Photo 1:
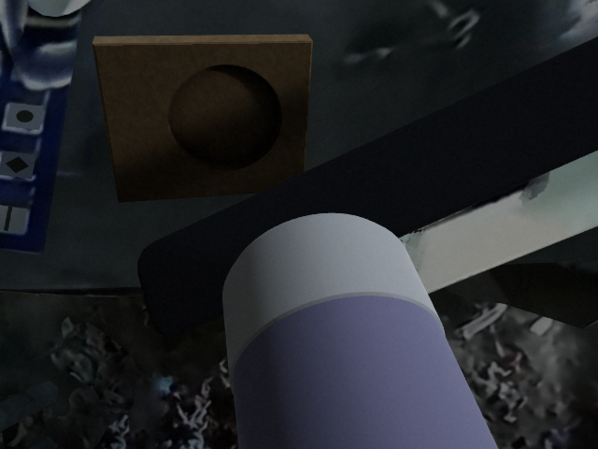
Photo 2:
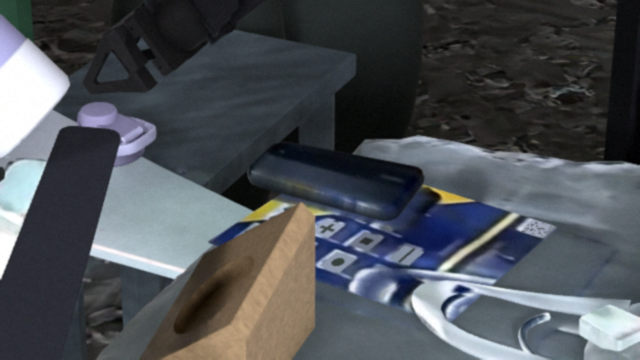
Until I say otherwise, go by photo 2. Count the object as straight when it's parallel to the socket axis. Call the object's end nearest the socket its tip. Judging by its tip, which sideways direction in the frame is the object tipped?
Right
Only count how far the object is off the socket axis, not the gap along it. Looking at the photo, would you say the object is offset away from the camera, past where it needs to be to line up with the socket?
No
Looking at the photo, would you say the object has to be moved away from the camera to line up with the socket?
Yes
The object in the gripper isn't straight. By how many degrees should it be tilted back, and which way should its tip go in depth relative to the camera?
5°, tip away from the camera
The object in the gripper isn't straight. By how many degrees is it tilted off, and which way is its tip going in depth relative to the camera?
5°, tip toward the camera
